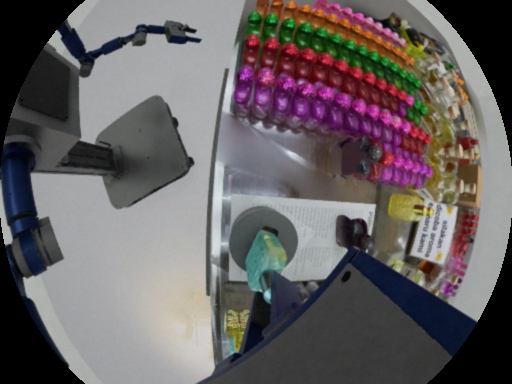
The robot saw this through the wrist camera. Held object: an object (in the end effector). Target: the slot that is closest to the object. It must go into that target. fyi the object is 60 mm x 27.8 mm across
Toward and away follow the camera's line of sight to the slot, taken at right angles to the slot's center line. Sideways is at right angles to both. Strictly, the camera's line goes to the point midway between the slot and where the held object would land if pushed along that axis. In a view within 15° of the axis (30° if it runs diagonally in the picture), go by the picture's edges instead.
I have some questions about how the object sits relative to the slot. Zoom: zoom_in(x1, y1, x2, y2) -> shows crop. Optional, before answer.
zoom_in(190, 190, 290, 290)
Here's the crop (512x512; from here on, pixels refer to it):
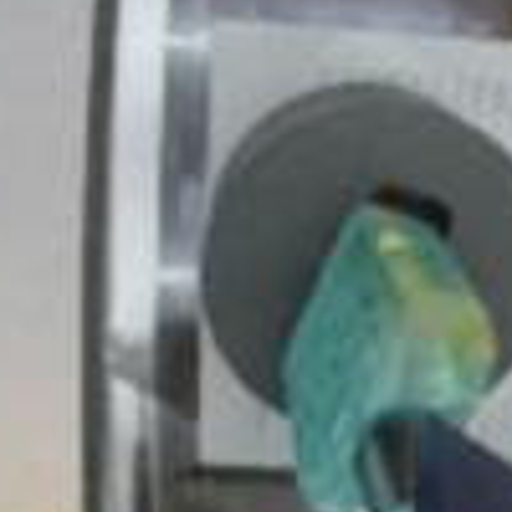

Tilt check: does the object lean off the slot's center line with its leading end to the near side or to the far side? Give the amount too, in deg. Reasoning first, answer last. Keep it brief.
If it were straight, the object would be seen about 22° from end-on
It's seen about 27° from end-on
Its back end leans 27 - 22 = 5° to the far side, so its leading end points to the near side
Final answer: Near side, 5°

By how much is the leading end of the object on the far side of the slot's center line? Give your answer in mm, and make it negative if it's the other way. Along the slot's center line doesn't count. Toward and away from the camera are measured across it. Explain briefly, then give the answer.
Leading end at (358, 302), slot at (381, 281)
Gap along the axis ≈ 21.7 mm
Pushed straight in, it lands at (350, 277)
Its miss has a component of 14.2 px to the near side
Scale that way ≈ 2.96 px/mm
Offset = 14.2 / 2.96 = 4.8 mm
Final answer: -4.8

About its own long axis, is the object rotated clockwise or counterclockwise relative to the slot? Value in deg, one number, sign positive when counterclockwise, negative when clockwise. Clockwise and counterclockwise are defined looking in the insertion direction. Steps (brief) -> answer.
Across its leading end, its midline runs from (315, 287) to (401, 316)
Matched to the slot, that would run from (315, 288) to (401, 315)
So it's rolled about 1° clockwise
Final answer: -1

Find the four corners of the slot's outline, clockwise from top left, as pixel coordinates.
(376, 178), (460, 208), (385, 376), (303, 349)

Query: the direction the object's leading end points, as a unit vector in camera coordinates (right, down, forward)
[-0.11, -0.12, 0.99]

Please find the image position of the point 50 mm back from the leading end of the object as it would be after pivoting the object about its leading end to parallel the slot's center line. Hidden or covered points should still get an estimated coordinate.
(383, 375)
